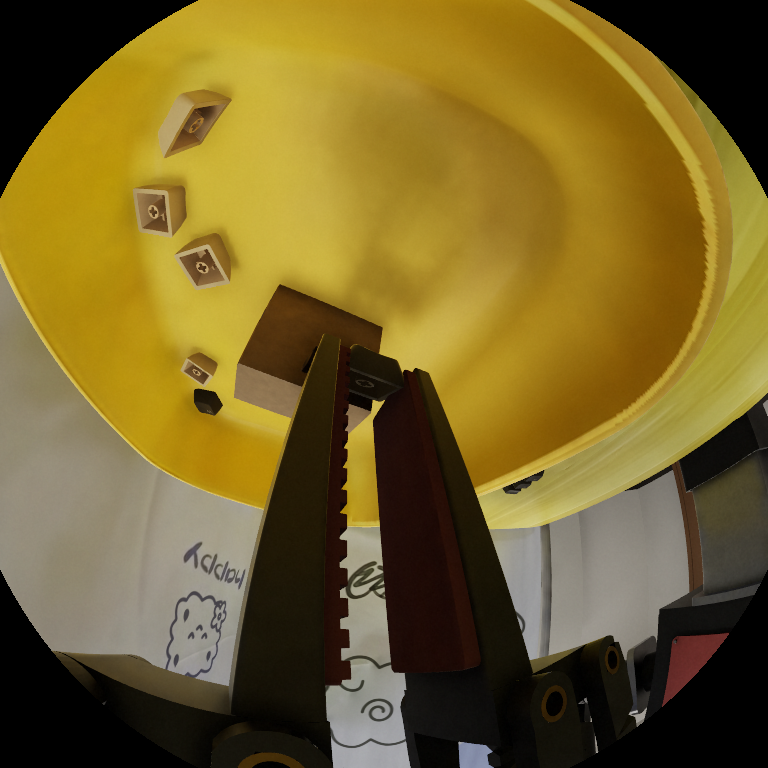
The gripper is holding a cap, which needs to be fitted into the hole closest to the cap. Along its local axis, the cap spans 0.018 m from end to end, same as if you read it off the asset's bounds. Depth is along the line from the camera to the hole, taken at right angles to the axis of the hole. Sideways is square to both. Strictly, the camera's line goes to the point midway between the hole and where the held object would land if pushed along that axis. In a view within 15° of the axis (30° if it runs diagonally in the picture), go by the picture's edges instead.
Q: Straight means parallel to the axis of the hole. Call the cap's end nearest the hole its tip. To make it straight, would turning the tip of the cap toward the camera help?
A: Yes
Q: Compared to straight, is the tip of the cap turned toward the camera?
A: No
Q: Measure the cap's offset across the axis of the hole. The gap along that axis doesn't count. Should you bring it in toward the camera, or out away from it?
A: Out away from it
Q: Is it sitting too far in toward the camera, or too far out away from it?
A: Too far in toward the camera
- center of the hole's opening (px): (333, 367)
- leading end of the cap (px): (357, 378)
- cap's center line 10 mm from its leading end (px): (368, 370)
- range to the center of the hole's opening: 9.5 cm
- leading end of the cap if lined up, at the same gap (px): (337, 361)
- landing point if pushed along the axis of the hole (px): (352, 384)
